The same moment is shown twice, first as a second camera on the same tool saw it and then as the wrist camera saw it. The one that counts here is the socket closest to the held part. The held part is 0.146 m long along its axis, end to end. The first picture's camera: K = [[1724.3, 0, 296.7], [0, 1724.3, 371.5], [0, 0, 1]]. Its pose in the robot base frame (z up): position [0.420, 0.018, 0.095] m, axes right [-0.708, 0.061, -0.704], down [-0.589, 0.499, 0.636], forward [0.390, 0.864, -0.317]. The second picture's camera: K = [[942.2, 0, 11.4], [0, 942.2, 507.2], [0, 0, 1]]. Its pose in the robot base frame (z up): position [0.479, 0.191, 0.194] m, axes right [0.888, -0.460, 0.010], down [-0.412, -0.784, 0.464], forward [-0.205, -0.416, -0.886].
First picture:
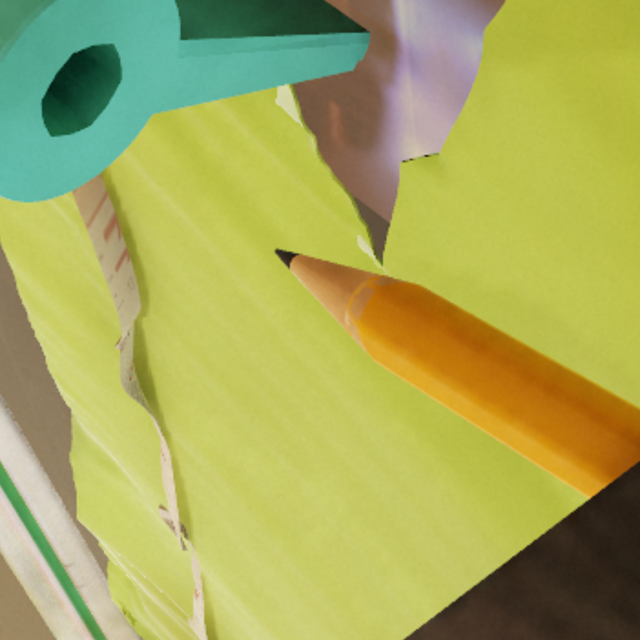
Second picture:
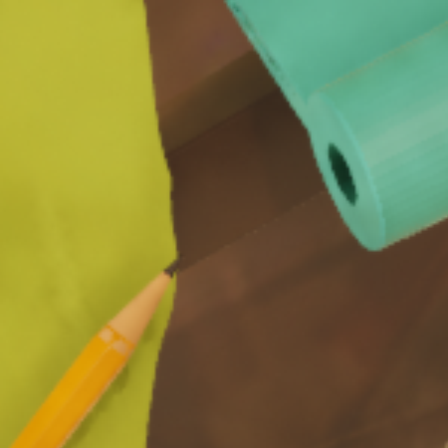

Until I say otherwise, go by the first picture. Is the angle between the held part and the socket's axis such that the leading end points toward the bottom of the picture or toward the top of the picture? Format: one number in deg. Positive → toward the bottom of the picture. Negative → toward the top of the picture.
5

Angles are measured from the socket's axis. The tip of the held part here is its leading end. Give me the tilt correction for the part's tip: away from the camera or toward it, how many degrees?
Toward the camera, 27°

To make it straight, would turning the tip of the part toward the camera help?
Yes
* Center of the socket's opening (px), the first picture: (82,90)
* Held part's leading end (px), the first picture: (276,251)
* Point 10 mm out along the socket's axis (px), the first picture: (152,146)
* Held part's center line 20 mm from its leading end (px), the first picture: (405,327)
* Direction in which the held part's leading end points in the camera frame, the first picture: [-0.53, -0.37, 0.76]
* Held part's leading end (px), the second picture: (182,255)
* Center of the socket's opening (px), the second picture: (342,174)
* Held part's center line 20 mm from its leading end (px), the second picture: (106,355)
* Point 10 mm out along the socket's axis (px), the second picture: (281,205)
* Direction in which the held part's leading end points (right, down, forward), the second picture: [0.59, -0.76, -0.28]
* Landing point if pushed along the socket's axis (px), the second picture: (342,174)
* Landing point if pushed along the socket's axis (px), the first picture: (79,93)
